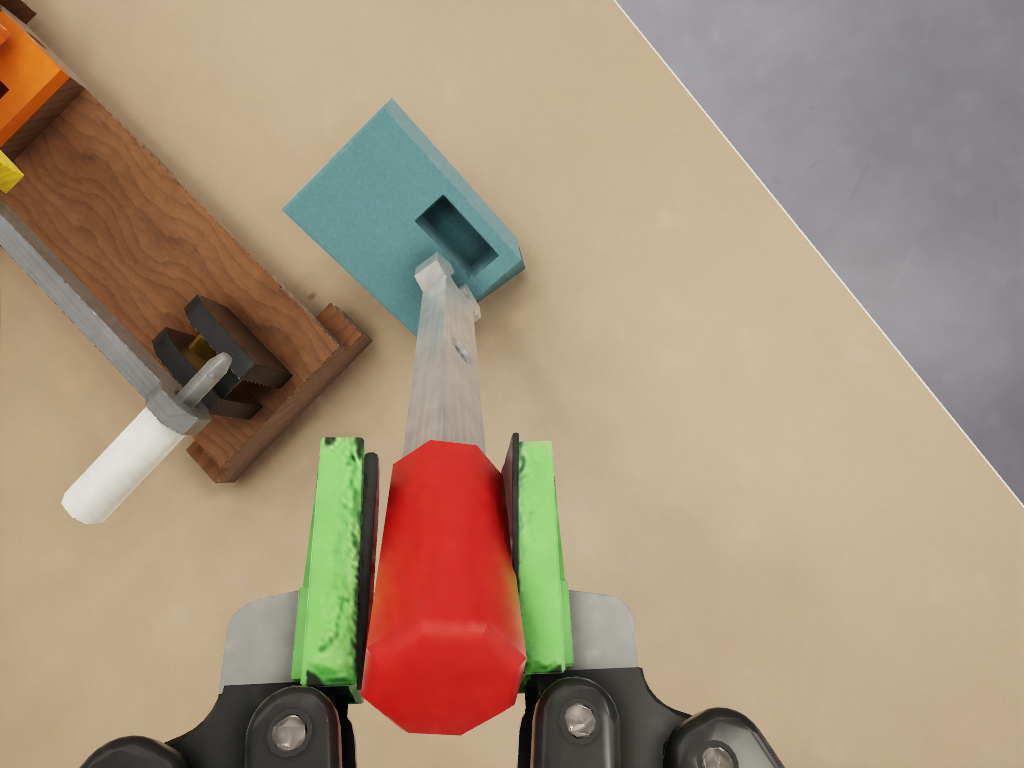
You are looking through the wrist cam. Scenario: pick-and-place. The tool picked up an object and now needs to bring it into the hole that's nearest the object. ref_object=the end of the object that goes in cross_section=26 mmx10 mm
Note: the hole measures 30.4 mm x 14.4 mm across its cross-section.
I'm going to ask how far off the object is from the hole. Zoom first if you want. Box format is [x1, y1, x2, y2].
[330, 140, 630, 440]
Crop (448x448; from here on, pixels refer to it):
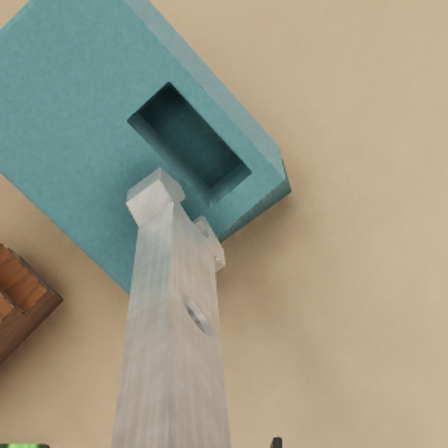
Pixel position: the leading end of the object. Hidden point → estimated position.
(176, 212)
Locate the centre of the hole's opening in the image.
(190, 146)
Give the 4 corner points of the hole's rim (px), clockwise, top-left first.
(125, 120), (168, 80), (252, 172), (210, 208)
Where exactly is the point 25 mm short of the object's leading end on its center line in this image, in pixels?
(176, 244)
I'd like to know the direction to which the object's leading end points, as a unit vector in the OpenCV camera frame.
[-0.08, -0.43, 0.90]
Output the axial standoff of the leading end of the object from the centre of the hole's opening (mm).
3.8
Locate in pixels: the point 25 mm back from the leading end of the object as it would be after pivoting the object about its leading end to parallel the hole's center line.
(173, 250)
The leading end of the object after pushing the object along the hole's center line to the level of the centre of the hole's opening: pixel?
(177, 207)
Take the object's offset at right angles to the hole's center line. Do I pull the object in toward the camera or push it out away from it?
Pull it in toward the camera, 15.9 mm.
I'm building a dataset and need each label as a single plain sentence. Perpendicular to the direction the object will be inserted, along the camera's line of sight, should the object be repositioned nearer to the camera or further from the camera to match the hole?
It should be repositioned nearer to the camera.
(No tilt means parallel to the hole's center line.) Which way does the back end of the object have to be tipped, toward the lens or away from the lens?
Away from the lens
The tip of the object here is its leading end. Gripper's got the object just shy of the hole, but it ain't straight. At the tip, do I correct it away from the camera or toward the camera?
Toward
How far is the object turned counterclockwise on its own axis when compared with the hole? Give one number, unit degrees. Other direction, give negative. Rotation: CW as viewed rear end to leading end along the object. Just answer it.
-6
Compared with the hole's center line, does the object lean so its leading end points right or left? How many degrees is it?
1° left
